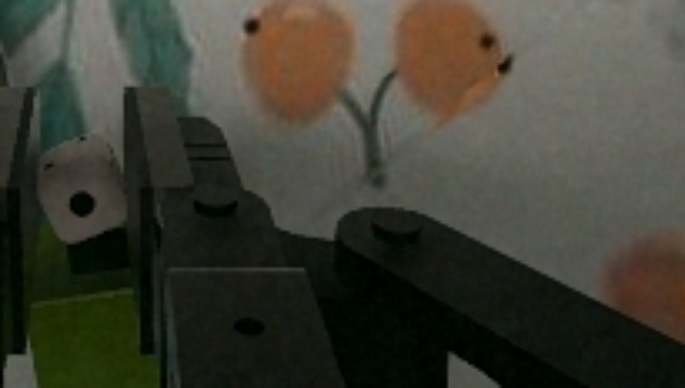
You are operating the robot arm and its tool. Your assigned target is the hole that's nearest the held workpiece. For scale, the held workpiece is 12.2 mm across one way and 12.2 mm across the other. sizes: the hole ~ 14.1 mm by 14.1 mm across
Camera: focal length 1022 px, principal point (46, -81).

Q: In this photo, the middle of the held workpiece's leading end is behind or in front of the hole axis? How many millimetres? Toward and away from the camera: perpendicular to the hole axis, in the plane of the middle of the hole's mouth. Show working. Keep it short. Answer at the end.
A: Leading end at (98, 221), hole at (111, 248)
Gap along the axis ≈ 5.6 mm
Pushed straight in, it lands at (104, 255)
Its miss has a component of 6.0 px toward the viewer
Scale that way ≈ 2.99 px/mm
Offset = 6.0 / 2.99 = 2.0 mm
So: 2.0 mm in front
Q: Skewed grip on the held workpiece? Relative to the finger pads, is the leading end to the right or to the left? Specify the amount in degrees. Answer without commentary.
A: 23° right
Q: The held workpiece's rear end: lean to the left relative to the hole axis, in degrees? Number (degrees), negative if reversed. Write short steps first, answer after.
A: Leading end at (98, 221)
10 mm back along its center line: (71, 164)
If it were straight, that would be at (88, 159)
The difference has a component of 16.9 px to the left
At about 6.59 px/mm, that's 16.9 / 6.59 = 2.6 mm
Its rear end leans asin(2.6 / 10) = 15° that way, so its leading end points to the right
So: 15
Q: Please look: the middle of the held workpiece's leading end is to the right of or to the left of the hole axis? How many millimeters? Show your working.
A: Leading end at (98, 221), hole at (111, 248)
Gap along the axis ≈ 5.6 mm
Pushed straight in, it lands at (104, 255)
Its miss has a component of 7.6 px to the left
Scale that way ≈ 6.46 px/mm
Offset = 7.6 / 6.46 = 1.2 mm
So: 1.2 mm left
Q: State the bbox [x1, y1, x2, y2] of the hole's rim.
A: [66, 222, 159, 277]
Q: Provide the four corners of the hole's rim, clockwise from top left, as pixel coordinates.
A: (66, 235), (152, 222), (159, 263), (66, 277)
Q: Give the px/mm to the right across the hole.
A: 6.4
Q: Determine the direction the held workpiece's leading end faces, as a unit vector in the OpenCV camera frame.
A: [0.41, 0.90, 0.13]
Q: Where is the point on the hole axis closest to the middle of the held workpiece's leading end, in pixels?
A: (105, 214)
